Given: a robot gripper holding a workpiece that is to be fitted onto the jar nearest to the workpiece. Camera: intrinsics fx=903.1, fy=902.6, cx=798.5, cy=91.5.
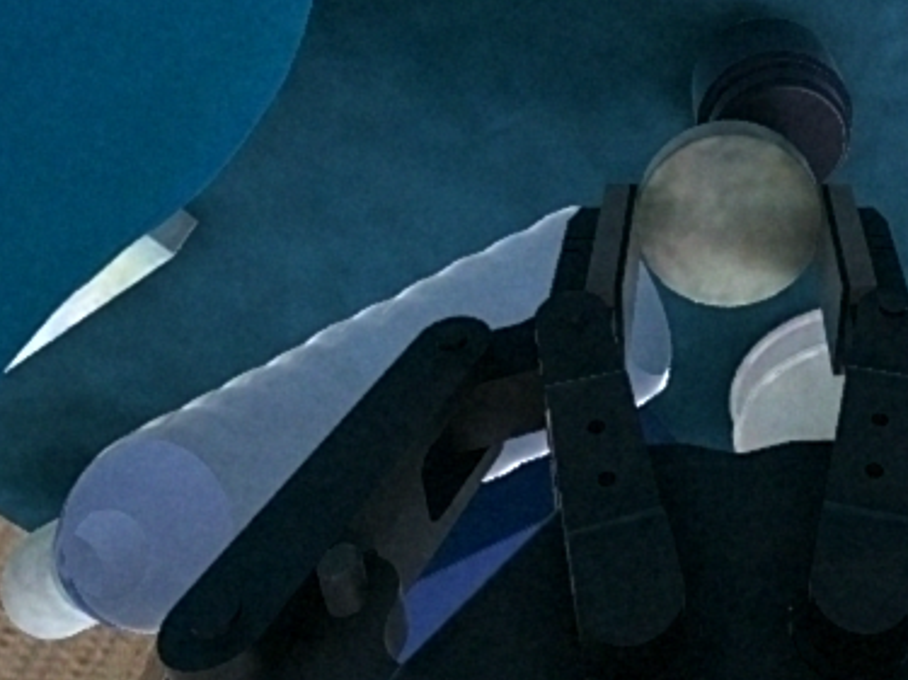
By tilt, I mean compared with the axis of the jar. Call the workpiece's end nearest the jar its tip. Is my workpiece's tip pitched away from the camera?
Yes.
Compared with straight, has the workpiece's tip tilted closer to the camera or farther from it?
Farther from the camera.
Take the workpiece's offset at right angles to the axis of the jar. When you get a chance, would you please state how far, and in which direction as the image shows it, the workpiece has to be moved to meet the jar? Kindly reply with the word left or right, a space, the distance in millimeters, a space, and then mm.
right 15 mm
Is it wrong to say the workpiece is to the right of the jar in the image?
Yes
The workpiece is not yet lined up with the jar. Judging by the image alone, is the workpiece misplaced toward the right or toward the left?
Toward the left
